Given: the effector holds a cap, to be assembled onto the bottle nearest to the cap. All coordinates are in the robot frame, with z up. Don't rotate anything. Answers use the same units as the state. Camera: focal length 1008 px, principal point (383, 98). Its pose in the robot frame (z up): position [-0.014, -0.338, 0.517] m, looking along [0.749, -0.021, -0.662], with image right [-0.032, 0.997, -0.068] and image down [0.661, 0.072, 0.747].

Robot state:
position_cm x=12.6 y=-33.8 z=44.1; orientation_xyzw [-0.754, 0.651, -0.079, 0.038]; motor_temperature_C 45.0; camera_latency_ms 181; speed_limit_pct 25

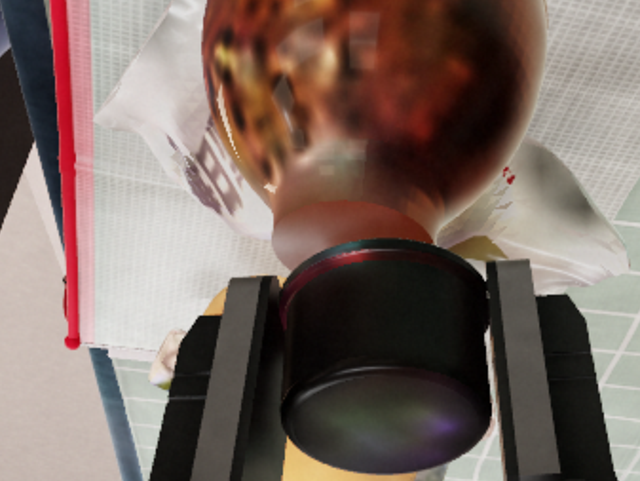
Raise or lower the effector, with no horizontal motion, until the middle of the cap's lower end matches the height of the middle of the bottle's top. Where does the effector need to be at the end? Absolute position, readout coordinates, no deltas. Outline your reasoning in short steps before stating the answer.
Now at x=12.6 y=-33.8 z=44.1
Move by x=0.0 y=0.0 z=-0.8
x: 12.6 + 0.0 = 12.6
y: -33.8 + 0.0 = -33.8
z: 44.1 - 0.8 = 43.3
=> x=12.6 y=-33.8 z=43.3
